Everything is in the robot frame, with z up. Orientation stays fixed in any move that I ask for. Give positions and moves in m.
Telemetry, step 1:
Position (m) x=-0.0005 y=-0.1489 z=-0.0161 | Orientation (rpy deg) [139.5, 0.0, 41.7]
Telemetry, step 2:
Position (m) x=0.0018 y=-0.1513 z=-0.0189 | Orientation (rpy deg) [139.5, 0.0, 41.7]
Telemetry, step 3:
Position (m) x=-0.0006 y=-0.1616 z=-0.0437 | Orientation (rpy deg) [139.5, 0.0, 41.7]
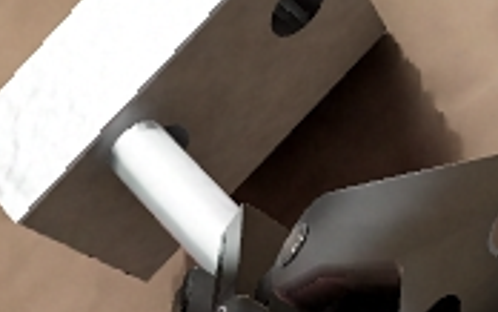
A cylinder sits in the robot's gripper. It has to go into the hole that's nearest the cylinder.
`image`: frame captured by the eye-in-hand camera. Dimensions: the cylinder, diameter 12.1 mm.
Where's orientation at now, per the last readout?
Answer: [139.5, 0.0, 41.7]
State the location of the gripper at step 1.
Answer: x=-0.0005 y=-0.1489 z=-0.0161
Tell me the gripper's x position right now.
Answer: -0.0006 m
